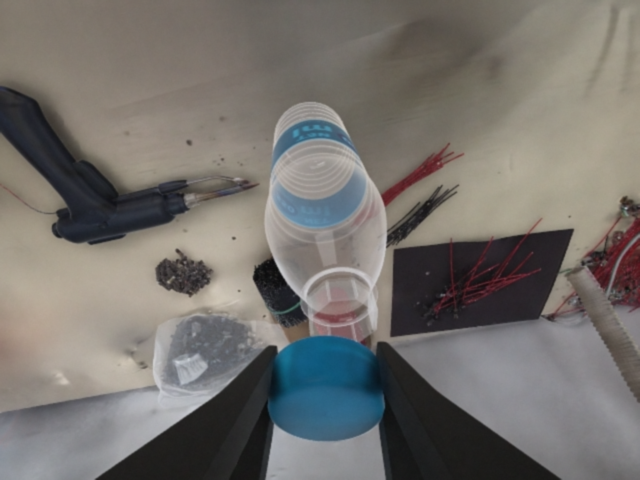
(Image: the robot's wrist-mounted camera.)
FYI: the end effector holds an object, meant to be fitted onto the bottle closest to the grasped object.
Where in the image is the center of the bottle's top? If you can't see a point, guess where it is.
(343, 323)

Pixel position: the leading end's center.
(325, 369)

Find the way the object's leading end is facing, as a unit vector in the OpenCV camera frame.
[0.01, -0.58, 0.82]

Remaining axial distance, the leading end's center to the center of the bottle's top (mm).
22 mm

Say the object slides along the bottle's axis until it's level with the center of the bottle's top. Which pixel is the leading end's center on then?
(319, 315)

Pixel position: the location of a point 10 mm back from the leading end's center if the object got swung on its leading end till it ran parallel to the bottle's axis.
(329, 400)

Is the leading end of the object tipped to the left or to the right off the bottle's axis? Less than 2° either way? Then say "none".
Right

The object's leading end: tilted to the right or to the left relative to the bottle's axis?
Right

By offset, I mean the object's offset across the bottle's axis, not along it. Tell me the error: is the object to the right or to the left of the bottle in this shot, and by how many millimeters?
To the left, 8 millimeters

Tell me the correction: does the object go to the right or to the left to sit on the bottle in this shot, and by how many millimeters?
To the right, 8 millimeters

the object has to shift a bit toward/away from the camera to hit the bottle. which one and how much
away, 6 mm

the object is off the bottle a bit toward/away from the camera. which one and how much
toward, 6 mm
